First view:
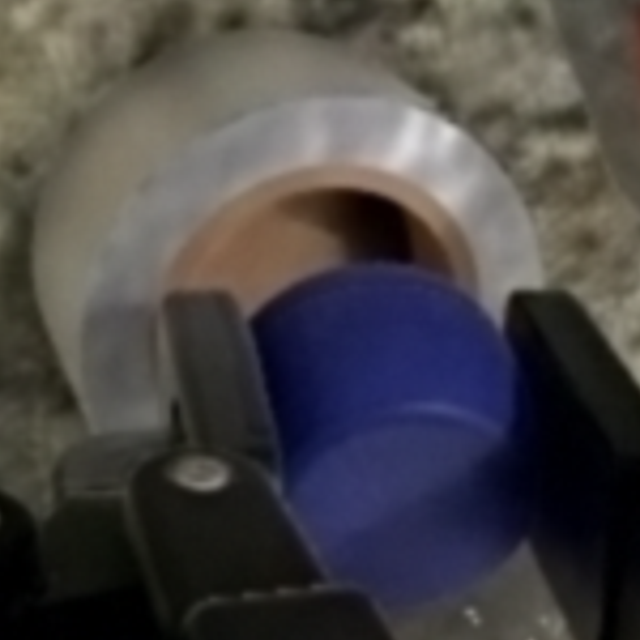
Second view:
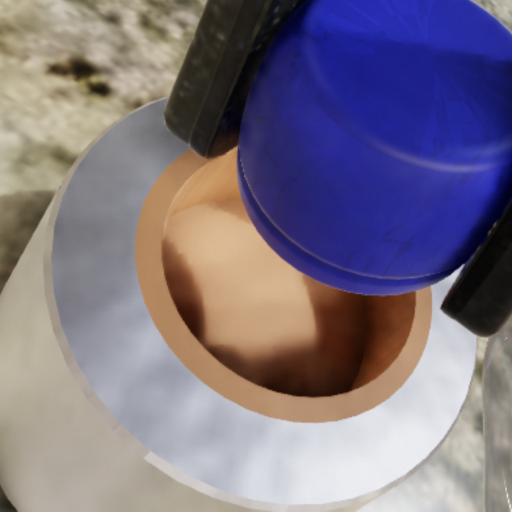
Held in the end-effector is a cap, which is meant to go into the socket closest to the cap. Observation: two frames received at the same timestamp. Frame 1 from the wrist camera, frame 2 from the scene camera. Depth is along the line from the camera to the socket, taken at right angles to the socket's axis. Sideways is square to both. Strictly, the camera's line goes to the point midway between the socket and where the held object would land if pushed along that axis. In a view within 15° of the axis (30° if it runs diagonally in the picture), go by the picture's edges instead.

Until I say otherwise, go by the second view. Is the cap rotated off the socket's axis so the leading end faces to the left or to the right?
Right
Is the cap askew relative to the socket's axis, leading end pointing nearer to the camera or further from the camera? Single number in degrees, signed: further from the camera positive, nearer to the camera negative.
+11
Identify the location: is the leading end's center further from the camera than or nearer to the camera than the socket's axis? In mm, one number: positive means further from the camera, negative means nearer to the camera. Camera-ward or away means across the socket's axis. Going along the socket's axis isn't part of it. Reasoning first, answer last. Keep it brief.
The second view: leading end at [365, 184], socket at [302, 259]
The first view: leading end at [359, 372], socket at [318, 328]
Let g be the gap along the axis, d the offset away from the second view's camera, and s the offset to the right in the second view
s ≈ -0.7 mm
In the second view it looks 11.1 mm out along the axis: 0.65 g + 0.76 d = 11.1
In the first view it looks 6.3 mm out along the axis: 0.53 g - 0.68 d + 0.51 s = 6.3
Solving: g = 14.9 mm, d = 1.8 mm
=> +1.8
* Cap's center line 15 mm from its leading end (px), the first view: [387, 466]
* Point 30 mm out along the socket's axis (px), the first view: [421, 456]
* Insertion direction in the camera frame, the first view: [-0.21, -0.31, 0.93]
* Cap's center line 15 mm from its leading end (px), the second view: [406, 105]
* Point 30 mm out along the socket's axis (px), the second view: [436, 118]
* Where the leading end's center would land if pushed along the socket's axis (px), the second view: [306, 247]
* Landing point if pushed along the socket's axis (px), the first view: [312, 314]
